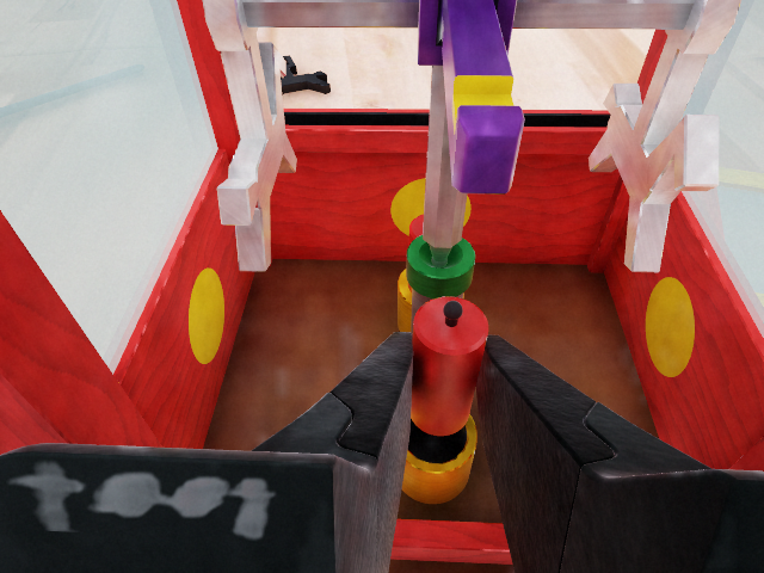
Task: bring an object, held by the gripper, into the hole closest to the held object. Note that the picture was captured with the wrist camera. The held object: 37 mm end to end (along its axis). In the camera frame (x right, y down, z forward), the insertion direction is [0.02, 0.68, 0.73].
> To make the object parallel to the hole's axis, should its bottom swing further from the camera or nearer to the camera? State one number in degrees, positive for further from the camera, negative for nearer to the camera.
0
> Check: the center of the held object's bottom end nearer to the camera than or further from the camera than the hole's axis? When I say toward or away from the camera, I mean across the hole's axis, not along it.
further
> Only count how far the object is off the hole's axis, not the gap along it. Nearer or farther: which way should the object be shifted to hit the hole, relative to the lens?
Nearer
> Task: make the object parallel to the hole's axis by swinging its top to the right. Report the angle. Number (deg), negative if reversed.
-1
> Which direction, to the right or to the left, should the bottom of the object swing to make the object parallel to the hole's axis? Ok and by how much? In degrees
right, 1°
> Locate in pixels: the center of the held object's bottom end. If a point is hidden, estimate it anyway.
[438, 409]
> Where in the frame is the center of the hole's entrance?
[434, 431]
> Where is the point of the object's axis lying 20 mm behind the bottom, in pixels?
[445, 359]
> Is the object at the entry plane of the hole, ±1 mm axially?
no
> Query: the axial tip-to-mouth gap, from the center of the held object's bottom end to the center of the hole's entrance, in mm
6 mm
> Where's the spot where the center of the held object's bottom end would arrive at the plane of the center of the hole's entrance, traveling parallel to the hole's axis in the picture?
[437, 422]
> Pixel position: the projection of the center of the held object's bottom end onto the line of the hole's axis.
[436, 419]
